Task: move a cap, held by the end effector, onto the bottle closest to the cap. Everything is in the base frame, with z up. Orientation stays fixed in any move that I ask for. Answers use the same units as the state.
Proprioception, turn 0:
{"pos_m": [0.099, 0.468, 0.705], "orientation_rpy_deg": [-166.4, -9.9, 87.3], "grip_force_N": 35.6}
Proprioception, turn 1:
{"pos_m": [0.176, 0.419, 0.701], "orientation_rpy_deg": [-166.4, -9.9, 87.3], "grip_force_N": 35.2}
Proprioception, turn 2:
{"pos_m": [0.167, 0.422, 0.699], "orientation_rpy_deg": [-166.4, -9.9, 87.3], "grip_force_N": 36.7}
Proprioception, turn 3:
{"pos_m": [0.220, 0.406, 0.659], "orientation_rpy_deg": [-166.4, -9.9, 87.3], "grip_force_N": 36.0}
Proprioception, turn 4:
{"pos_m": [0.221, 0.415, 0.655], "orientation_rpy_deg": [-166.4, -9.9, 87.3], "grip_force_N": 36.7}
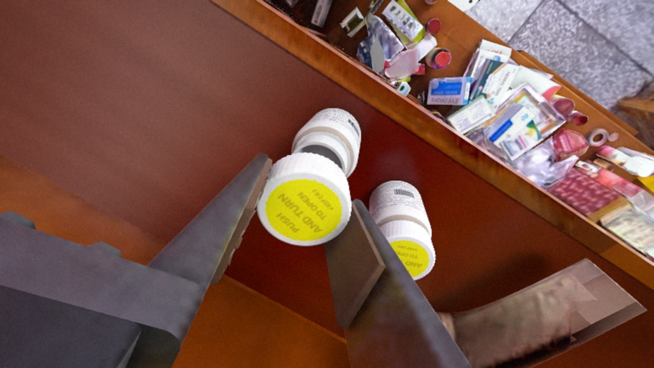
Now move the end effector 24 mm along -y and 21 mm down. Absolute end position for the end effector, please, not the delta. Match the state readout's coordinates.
[0.221, 0.391, 0.634]
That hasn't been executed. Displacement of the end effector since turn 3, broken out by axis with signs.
[0.001, 0.009, -0.004]
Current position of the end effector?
[0.221, 0.415, 0.655]
